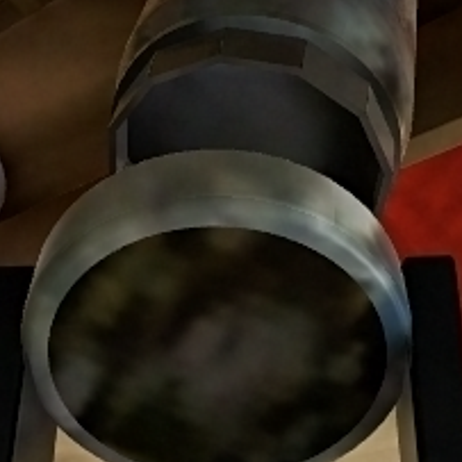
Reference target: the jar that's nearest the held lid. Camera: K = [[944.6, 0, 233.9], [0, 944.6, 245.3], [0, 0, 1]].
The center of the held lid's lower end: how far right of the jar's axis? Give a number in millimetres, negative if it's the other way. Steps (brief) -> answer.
Leading end at (219, 308), jar at (246, 179)
Gap along the axis ≈ 29.2 mm
Pushed straight on, it lands at (247, 180)
Its miss has a component of 1.4 px right
Scale that way ≈ 5.93 px/mm
Offset = 1.4 / 5.93 = 0.2 mm
Answer: 0.2
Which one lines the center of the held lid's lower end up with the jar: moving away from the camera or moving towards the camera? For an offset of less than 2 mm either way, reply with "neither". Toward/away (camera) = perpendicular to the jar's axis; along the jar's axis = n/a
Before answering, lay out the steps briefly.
Leading end at (219, 308), jar at (246, 179)
Gap along the axis ≈ 29.2 mm
Pushed straight on, it lands at (247, 180)
Its miss has a component of 1.0 px away from the camera
Scale that way ≈ 4.49 px/mm
Offset = 1.0 / 4.49 = 0.2 mm
Answer: neither
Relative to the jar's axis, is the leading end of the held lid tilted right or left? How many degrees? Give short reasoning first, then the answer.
Leading end at (219, 308)
10 mm back along its center line: (219, 355)
If it were straight, that would be at (208, 361)
The difference has a component of 9.3 px right
At about 7.2 px/mm, that's 9.3 / 7.2 = 1.3 mm
Its back end leans asin(1.3 / 10) = 7° that way, so its leading end points left
Answer: 7° left
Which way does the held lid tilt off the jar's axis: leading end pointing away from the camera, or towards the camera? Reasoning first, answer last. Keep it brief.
Leading end at (219, 308)
10 mm back along its center line: (219, 355)
If it were straight, that would be at (208, 361)
The difference has a component of 6.7 px towards the camera
At about 4.48 px/mm, that's 6.7 / 4.48 = 1.5 mm
Its back end leans asin(1.5 / 10) = 9° that way, so its leading end points away from the camera
Answer: Away
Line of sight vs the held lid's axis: 41°
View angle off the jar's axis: 41°
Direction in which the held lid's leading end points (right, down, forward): [0.00, -0.60, 0.80]
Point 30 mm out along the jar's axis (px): (217, 311)
